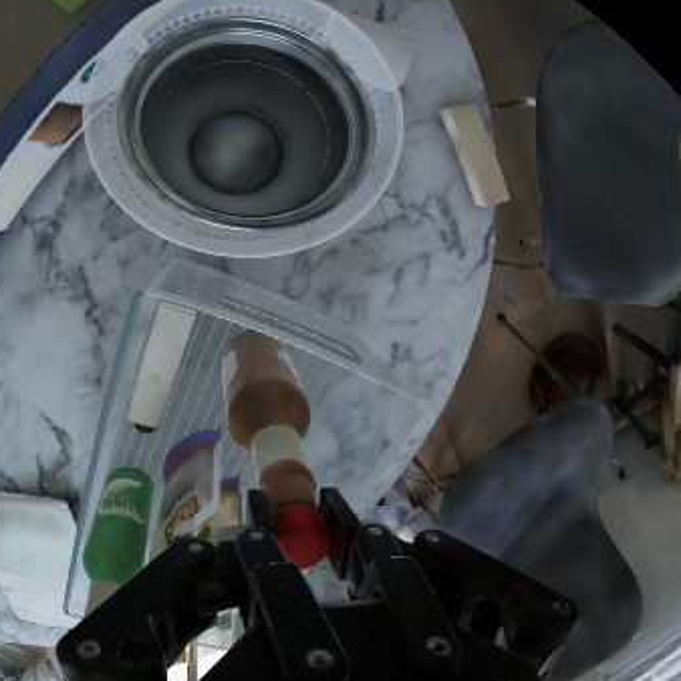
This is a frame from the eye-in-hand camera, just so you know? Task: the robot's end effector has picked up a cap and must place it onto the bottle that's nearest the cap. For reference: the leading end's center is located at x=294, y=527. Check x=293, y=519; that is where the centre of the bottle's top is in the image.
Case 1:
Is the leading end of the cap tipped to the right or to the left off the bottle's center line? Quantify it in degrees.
0.2 degrees left
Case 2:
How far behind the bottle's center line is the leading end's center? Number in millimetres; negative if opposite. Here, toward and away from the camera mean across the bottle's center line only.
-1.9
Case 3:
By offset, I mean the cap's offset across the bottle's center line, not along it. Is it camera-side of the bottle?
Yes.
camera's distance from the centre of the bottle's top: 17.6 cm
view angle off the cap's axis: 46.0 degrees
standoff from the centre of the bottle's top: 6.7 mm
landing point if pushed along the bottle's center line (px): x=291, y=516
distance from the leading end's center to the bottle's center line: 1.9 mm
